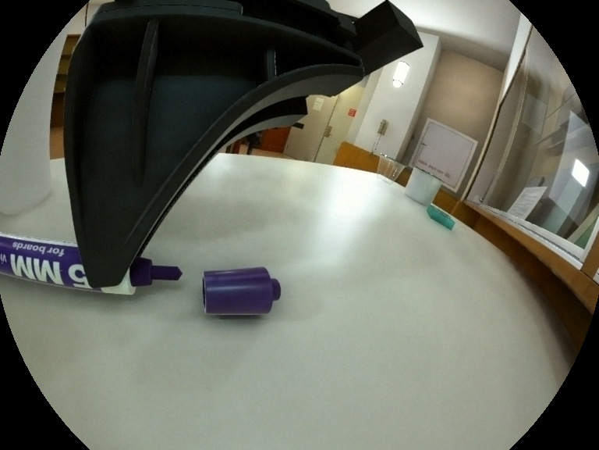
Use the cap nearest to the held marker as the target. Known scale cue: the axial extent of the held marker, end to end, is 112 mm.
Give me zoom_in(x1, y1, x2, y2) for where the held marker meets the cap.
zoom_in(120, 230, 240, 350)
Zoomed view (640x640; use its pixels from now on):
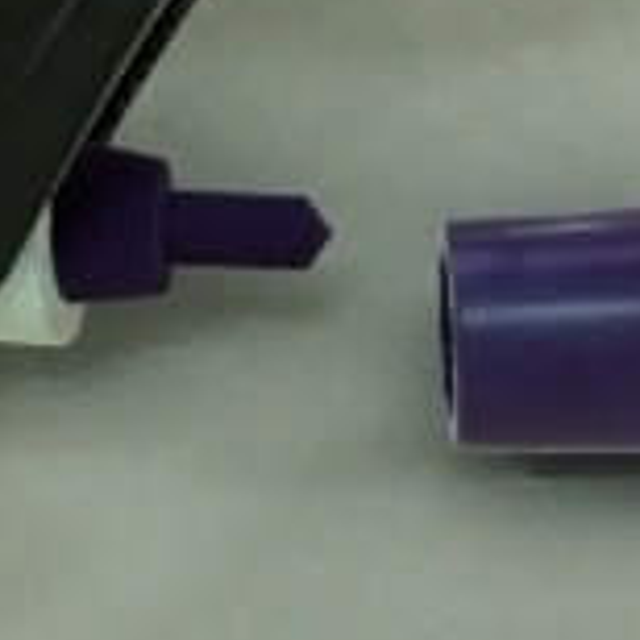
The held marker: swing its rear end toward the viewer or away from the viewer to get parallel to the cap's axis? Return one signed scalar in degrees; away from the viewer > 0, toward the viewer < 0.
+1
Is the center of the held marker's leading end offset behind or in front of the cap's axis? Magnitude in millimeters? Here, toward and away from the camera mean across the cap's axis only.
Can't tell exactly from this view: somewhere between 6.0 mm in front and 9.0 mm behind. A closer look or another angle would help.
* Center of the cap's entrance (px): (446, 334)
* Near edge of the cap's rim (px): (452, 338)
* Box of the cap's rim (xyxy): [439, 251, 454, 419]
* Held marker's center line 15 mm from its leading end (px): (123, 224)
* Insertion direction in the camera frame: [0.87, 0.06, 0.50]
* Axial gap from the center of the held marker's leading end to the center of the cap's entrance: 7.4 mm
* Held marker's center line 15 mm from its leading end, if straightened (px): (123, 224)
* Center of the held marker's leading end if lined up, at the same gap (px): (337, 334)
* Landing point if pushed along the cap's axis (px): (440, 235)
